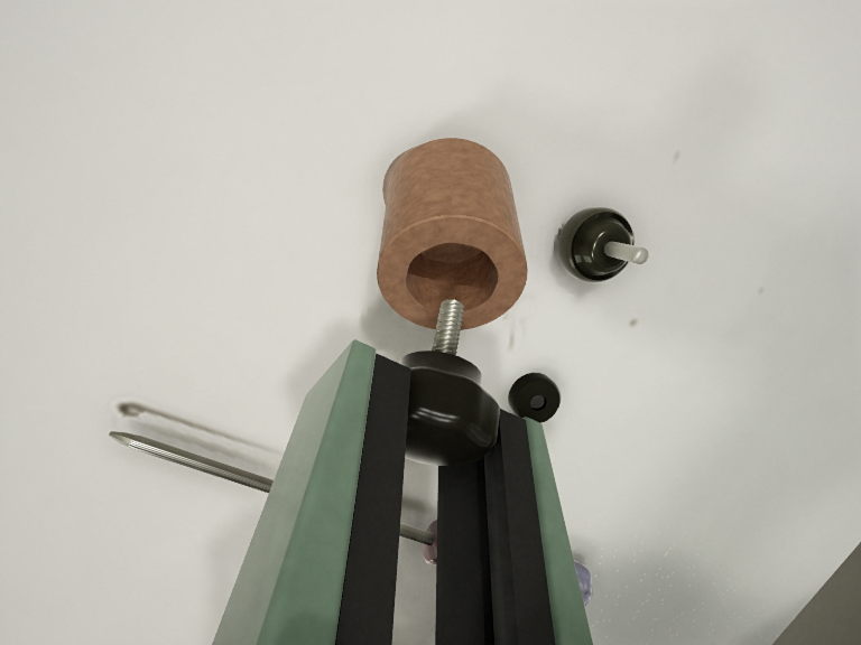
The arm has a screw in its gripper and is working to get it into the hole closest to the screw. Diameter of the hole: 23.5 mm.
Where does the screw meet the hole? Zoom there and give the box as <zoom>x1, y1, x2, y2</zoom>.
<zoom>220, 150, 600, 530</zoom>
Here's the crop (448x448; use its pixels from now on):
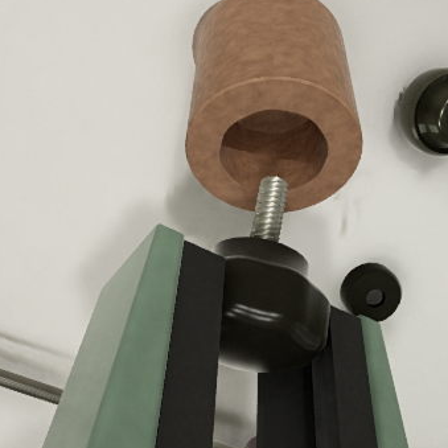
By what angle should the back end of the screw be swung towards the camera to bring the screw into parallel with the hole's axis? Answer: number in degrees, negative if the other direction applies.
11
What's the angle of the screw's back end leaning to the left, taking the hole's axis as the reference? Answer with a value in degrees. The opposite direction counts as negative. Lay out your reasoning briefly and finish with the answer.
Leading end at (274, 184)
30 mm back along its center line: (247, 327)
If it were straight, that would be at (277, 313)
The difference has a component of 31.1 px to the left
At about 6.02 px/mm, that's 31.1 / 6.02 = 5.2 mm
Its back end leans asin(5.2 / 30) = 10° that way, so its leading end points to the right
Answer: 10
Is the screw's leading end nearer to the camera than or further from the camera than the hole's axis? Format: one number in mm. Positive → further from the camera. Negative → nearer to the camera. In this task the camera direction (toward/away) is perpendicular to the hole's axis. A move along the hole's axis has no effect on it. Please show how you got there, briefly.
Leading end at (274, 184), hole at (273, 153)
Gap along the axis ≈ 12.6 mm
Pushed straight in, it lands at (273, 144)
Its miss has a component of 9.6 px nearer to the camera
Scale that way ≈ 3.56 px/mm
Offset = 9.6 / 3.56 = 2.7 mm
Answer: -2.7
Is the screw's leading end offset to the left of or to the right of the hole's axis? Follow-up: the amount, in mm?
0.0 mm
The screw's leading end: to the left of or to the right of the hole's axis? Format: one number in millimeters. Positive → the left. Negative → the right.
0.0
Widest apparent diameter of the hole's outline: 109 px
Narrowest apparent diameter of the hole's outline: 82 px
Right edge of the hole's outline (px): (328, 152)
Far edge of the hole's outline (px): (274, 192)
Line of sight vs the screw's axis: 56 degrees
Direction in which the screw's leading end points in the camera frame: [0.17, -0.83, 0.53]
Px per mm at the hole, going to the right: 4.6
